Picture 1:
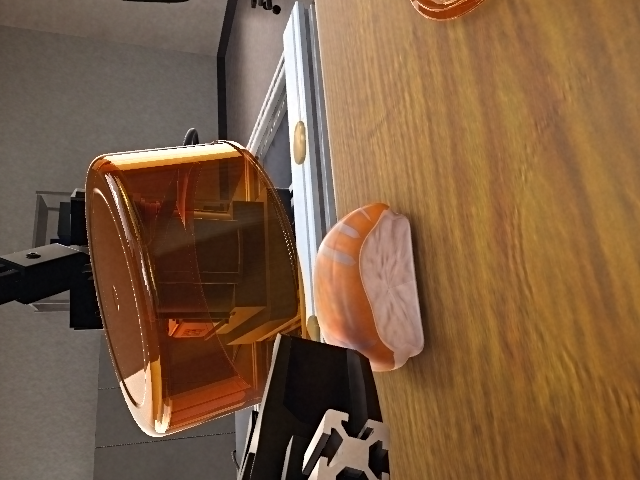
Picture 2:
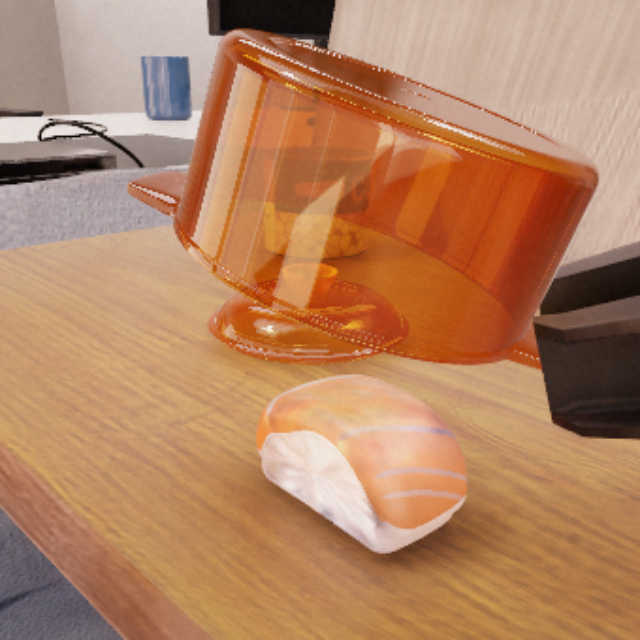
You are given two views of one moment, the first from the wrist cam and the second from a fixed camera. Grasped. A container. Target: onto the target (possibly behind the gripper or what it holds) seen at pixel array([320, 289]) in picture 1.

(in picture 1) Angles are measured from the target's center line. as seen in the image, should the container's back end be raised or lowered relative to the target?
it should be raised.
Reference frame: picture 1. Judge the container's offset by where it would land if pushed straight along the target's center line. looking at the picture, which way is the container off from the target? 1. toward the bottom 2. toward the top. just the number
2
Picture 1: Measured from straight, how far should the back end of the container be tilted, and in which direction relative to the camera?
13°, away from the camera
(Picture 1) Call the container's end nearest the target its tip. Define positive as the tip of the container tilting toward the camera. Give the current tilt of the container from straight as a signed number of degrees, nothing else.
-13
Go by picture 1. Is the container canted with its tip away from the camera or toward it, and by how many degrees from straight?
Tip away from the camera, 13°
